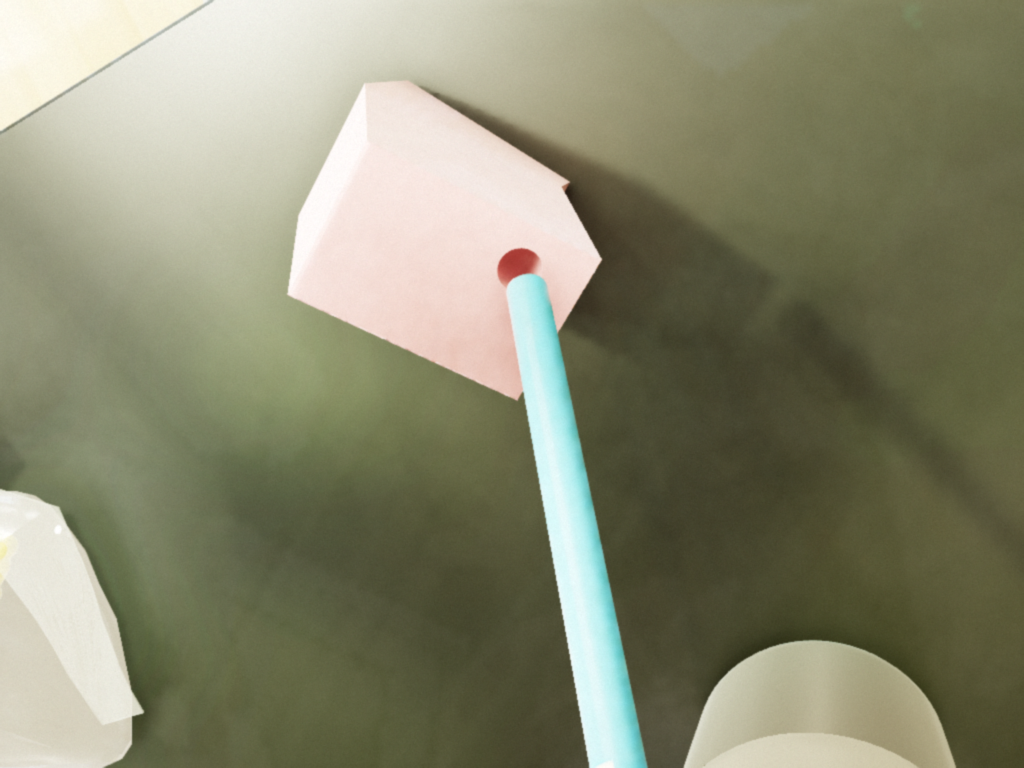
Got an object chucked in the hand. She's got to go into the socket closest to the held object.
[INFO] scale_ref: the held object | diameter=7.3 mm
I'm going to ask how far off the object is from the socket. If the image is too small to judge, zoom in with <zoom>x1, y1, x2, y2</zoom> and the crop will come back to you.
<zoom>410, 150, 680, 420</zoom>
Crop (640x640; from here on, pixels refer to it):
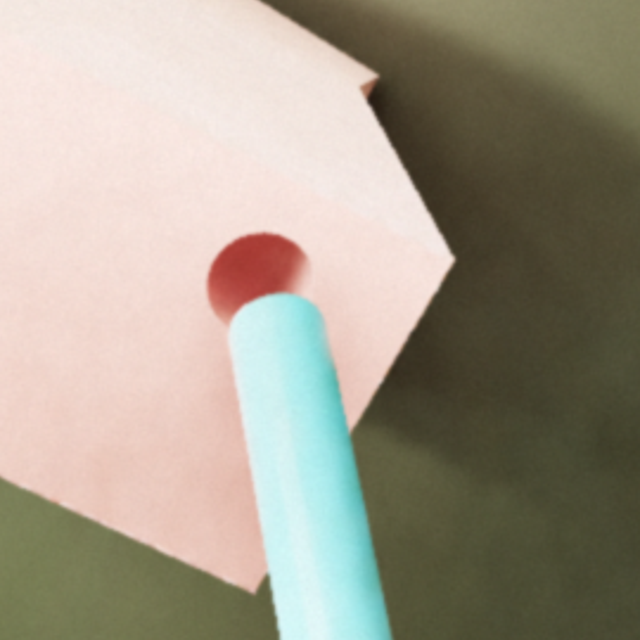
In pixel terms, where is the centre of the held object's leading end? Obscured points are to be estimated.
[275, 322]
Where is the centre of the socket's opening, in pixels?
[260, 284]
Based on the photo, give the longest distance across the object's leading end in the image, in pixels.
99
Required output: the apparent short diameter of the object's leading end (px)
69
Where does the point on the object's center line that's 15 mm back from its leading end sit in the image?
[304, 473]
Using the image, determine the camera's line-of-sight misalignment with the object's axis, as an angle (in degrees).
46
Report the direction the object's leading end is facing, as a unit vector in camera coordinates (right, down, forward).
[-0.13, -0.76, 0.64]
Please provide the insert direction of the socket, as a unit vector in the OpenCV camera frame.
[-0.12, -0.42, 0.90]
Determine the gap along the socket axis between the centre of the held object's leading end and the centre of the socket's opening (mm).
17.1
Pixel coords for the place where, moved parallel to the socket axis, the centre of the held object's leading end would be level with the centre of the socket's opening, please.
[248, 247]
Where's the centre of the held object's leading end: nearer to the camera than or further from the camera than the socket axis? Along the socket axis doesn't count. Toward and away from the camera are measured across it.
nearer
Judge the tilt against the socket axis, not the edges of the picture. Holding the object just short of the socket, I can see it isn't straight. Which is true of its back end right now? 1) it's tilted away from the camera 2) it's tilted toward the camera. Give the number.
1
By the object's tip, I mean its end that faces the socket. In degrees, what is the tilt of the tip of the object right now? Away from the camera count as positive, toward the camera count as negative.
-24°
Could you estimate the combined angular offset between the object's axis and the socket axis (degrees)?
25
